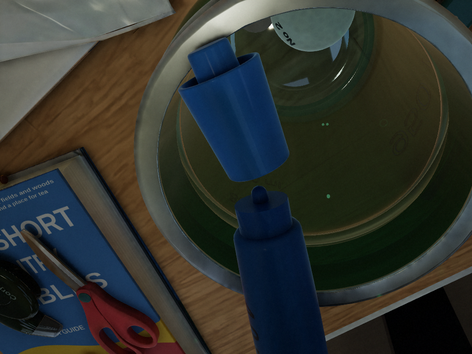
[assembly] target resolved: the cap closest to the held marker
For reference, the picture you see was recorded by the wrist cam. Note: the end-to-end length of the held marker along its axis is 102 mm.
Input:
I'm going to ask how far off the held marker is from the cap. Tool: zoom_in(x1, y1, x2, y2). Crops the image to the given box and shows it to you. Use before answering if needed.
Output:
zoom_in(160, 104, 410, 354)
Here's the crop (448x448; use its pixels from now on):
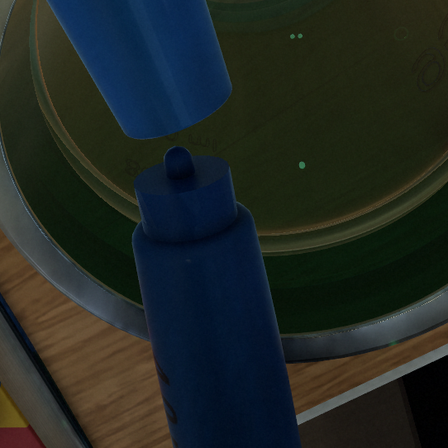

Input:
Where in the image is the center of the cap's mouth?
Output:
(177, 108)

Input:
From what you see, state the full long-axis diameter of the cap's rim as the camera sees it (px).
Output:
106 px

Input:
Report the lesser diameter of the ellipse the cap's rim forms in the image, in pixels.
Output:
36 px

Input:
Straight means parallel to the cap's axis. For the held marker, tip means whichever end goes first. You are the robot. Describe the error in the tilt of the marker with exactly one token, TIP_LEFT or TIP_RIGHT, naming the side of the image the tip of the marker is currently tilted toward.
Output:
TIP_RIGHT

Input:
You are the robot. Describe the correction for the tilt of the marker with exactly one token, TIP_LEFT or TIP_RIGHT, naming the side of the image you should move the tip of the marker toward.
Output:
TIP_LEFT

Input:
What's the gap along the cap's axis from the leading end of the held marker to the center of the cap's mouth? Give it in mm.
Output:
4.6 mm

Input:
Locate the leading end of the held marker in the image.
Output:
(175, 146)

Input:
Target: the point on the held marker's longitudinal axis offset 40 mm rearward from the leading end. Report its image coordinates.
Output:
(230, 411)

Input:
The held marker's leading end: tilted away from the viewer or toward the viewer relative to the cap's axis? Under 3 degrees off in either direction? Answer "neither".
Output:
away

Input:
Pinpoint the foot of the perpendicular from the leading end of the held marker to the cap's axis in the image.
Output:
(191, 140)

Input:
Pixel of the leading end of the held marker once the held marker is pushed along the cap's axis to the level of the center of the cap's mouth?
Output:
(161, 115)

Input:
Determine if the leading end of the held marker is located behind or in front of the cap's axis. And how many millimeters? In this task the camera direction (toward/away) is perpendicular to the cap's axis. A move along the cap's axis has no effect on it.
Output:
behind, 0.3 mm

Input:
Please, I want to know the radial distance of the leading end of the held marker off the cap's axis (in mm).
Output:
2.2 mm
